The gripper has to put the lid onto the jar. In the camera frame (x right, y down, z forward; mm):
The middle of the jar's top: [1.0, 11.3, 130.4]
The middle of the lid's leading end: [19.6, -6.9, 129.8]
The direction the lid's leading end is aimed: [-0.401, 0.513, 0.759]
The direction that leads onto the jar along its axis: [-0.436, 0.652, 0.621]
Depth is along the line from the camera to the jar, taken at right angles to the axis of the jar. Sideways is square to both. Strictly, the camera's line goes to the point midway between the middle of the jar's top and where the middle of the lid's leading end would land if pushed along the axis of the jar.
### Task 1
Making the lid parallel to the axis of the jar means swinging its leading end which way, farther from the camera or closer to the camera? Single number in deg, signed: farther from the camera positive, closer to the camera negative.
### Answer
-11

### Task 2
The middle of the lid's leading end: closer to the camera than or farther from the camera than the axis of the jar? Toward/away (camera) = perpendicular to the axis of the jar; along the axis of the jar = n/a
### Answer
Farther

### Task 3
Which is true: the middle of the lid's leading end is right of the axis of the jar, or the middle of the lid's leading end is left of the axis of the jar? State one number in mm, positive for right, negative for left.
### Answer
3.9
